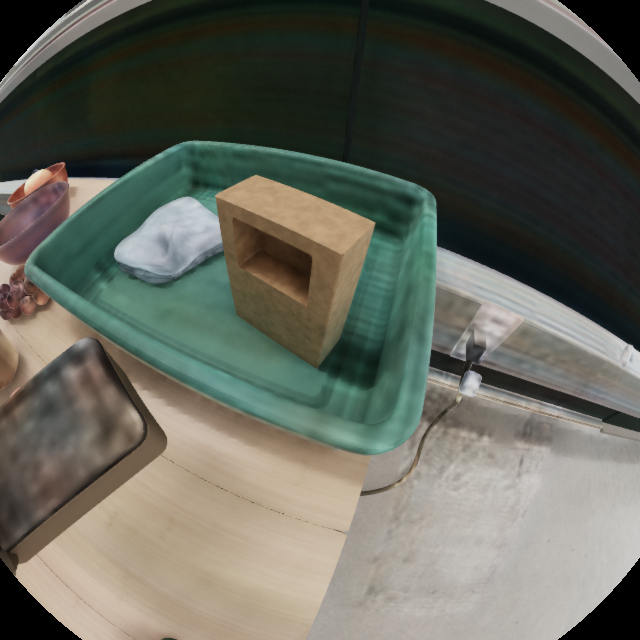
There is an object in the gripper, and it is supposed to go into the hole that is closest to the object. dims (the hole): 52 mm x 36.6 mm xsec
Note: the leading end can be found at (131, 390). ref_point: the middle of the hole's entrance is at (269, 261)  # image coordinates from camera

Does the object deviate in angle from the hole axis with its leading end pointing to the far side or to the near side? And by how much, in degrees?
0°
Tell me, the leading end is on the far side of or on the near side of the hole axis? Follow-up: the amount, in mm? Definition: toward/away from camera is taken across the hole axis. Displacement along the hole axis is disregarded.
0.4 mm to the far side
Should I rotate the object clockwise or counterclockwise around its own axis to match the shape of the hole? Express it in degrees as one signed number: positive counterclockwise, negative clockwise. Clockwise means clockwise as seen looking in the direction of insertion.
+9
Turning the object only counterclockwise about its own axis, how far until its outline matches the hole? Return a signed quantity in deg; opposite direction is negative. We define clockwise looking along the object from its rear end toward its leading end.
+9
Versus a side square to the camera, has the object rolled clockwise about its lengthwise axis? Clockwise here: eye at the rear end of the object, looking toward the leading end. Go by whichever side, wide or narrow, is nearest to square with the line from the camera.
No
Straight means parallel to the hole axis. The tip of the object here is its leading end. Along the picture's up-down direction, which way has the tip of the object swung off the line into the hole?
Downward
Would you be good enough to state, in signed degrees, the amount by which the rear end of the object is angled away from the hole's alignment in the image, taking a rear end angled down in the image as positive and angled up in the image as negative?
-9°
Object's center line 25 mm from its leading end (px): (89, 423)
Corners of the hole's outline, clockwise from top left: (231, 216), (312, 256), (306, 306), (238, 266)
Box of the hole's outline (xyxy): [231, 216, 312, 306]
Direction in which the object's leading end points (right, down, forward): [0.64, -0.52, 0.57]
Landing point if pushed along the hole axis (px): (269, 262)
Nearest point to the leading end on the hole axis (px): (131, 389)
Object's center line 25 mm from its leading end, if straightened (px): (95, 431)
